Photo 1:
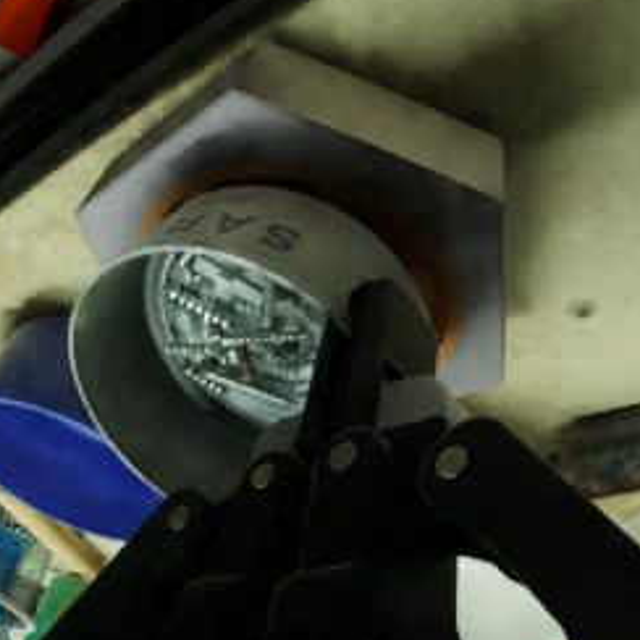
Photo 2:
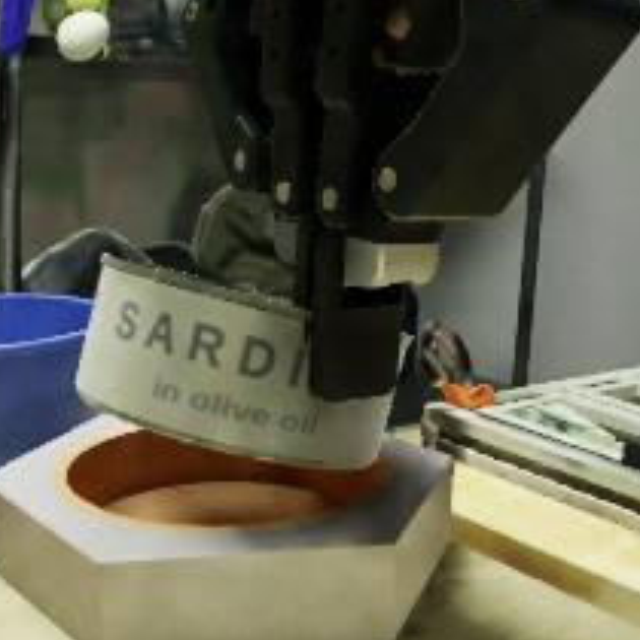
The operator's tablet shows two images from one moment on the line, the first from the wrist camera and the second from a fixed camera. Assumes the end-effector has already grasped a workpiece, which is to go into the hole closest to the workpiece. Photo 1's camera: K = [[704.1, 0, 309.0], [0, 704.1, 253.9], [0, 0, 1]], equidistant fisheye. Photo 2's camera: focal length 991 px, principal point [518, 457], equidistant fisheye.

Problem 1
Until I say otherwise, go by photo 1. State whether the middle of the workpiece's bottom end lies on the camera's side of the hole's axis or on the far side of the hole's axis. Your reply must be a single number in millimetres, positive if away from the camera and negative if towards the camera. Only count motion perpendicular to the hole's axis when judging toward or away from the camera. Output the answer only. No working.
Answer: -1
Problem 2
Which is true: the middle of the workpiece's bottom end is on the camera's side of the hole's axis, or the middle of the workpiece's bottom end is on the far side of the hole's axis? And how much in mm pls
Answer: Camera's side, 1 mm
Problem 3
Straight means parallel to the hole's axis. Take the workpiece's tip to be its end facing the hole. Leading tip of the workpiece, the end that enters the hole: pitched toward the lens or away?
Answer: Away
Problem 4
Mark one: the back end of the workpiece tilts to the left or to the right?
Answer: left
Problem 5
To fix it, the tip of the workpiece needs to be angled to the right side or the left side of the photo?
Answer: It needs to be angled to the left side.
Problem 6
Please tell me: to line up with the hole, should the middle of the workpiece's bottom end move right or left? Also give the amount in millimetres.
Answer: Right, 1 mm
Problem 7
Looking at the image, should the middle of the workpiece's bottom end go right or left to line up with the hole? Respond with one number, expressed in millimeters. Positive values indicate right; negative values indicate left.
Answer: +1
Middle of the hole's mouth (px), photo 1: [293, 303]
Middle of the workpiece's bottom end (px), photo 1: [281, 331]
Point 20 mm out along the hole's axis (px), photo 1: [275, 359]
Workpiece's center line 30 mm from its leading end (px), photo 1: [230, 400]
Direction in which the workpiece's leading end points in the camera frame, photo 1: [0.35, -0.44, 0.82]
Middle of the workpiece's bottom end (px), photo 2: [225, 424]
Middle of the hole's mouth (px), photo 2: [222, 465]
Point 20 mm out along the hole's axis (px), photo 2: [221, 391]
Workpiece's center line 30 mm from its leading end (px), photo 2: [254, 312]
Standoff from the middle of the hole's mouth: 11 mm
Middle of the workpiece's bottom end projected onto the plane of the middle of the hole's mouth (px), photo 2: [225, 465]
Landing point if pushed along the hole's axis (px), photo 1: [291, 300]
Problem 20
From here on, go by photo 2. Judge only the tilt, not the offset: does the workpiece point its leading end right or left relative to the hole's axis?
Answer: Left
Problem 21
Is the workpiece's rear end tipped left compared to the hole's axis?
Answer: No
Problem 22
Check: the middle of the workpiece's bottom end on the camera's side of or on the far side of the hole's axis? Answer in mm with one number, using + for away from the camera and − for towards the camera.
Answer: 0
